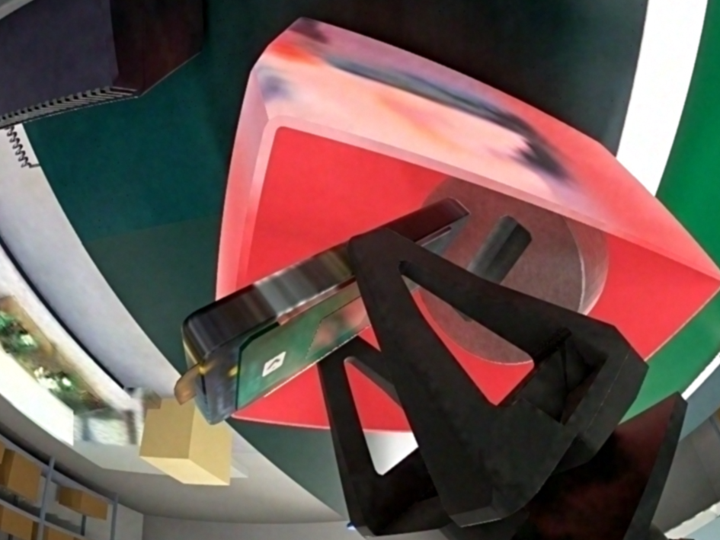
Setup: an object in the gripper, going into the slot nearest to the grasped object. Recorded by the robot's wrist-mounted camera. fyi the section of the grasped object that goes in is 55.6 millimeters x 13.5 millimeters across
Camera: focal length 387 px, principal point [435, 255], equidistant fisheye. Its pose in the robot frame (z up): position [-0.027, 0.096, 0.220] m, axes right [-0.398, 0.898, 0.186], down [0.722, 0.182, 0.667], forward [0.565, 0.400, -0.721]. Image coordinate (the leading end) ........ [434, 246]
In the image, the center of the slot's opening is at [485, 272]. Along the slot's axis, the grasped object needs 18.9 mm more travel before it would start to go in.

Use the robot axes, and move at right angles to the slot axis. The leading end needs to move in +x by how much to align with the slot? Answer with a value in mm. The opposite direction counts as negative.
3.8

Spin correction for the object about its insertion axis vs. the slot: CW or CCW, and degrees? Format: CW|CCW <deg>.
CCW 6

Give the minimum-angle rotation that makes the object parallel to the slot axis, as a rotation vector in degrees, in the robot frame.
[7, -2, -2]

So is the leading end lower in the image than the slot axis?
no

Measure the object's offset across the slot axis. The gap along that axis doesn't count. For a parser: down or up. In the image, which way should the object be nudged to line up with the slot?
down

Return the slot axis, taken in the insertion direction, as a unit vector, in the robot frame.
[0.00, 0.82, -0.57]

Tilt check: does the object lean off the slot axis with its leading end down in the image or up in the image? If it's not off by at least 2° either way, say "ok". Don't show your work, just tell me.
up

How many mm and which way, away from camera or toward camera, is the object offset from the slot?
6.6 mm away from the camera.

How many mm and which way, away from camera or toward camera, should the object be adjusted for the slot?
6.6 mm toward the camera.
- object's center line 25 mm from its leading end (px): [397, 267]
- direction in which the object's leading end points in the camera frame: [0.57, -0.34, 0.75]
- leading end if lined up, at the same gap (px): [462, 283]
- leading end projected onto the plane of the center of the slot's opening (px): [459, 238]
